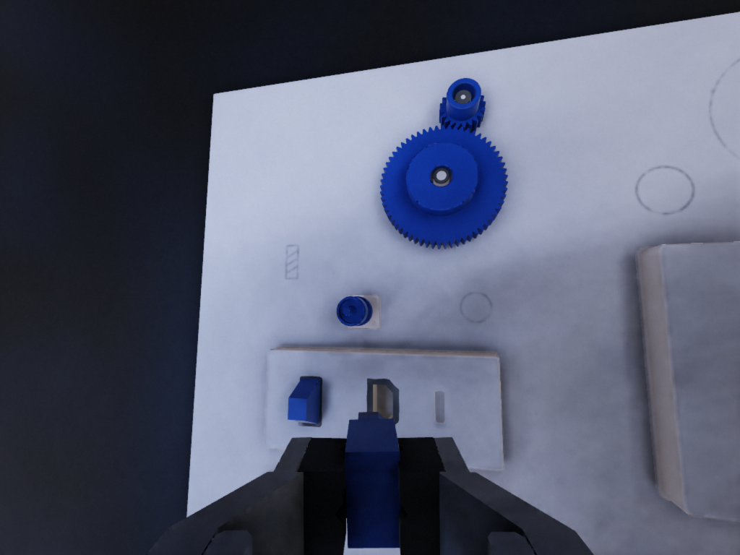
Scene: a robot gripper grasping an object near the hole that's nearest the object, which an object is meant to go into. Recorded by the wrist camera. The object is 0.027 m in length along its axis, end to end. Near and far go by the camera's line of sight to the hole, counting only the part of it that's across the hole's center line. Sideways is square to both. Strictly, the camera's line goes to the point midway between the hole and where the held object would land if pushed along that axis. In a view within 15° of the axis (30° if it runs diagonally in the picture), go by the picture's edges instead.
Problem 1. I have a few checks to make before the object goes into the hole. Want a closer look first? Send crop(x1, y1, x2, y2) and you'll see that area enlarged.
crop(250, 310, 490, 550)
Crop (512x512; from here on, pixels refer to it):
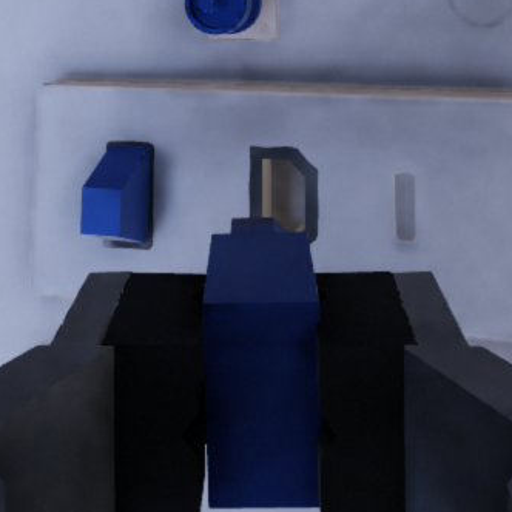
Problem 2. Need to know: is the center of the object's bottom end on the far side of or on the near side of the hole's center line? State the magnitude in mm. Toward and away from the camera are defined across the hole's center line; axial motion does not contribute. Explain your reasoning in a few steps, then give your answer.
Leading end at x=261, y=275, hole at x=283, y=201
Gap along the axis ≈ 58.4 mm
Pushed straight in, it lands at x=312, y=176
Its miss has a component of 37.3 px to the near side
Scale that way ≈ 4.41 px/mm
Offset = 37.3 / 4.41 = 8.5 mm
So: 8.5 mm to the near side
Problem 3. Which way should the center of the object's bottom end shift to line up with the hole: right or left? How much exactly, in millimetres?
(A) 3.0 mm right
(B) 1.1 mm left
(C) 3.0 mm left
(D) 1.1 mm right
C
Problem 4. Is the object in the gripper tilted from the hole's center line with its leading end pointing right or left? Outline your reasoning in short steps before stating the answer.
Leading end at x=261, y=275
20 mm back along its center line: x=261, y=363
If it were straight, that would be at x=226, y=343
The difference has a component of 40.4 px right
At about 9.28 px/mm, that's 40.4 / 9.28 = 4.4 mm
Its rear end leans asin(4.4 / 20) = 13° that way, so its leading end points left
So: left
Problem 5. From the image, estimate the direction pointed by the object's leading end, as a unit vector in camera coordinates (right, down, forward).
[0.01, 0.01, 1.00]
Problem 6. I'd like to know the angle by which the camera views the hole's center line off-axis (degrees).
18
